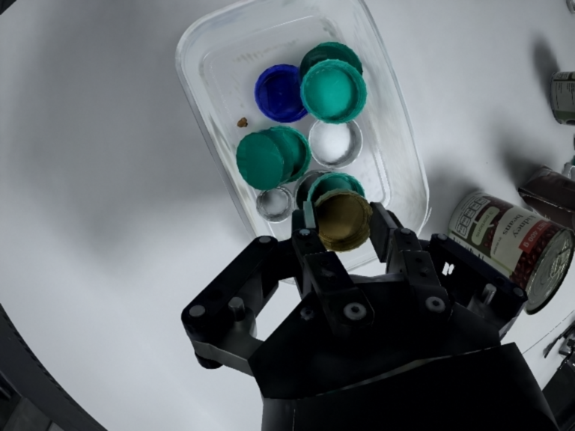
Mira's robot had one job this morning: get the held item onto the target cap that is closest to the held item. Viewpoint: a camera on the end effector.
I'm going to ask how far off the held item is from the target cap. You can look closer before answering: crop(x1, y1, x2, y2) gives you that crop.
crop(280, 130, 430, 280)
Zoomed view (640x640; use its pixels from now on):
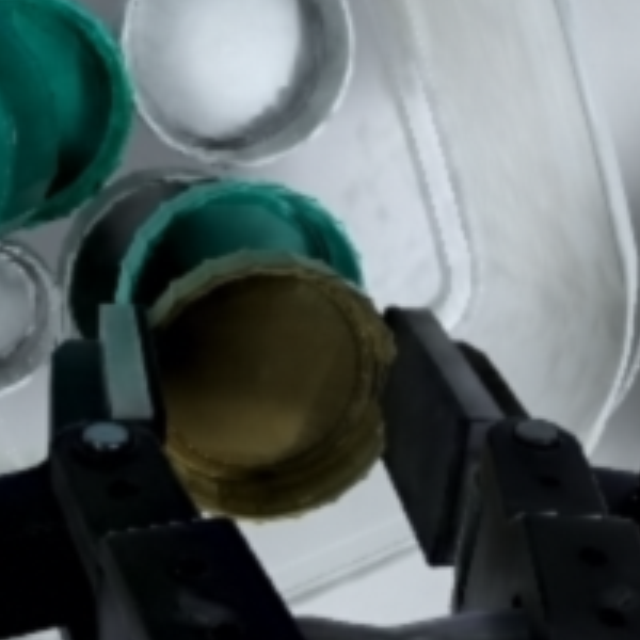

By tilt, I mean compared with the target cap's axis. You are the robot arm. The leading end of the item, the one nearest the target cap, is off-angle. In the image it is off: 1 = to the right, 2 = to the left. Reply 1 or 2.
1

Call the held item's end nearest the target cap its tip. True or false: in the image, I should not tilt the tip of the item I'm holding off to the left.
False

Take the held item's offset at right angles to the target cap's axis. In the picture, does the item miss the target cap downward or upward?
It misses downward in the picture.

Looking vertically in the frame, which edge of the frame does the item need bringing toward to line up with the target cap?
The top edge
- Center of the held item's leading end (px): (256, 371)
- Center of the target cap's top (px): (249, 311)
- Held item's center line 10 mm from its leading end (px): (267, 397)
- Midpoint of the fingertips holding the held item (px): (257, 370)
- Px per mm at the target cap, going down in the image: 6.0
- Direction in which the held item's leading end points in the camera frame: [0.03, -0.37, 0.93]
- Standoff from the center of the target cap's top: 11 mm
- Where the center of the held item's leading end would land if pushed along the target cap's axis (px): (236, 348)
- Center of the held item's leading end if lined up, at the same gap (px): (270, 332)
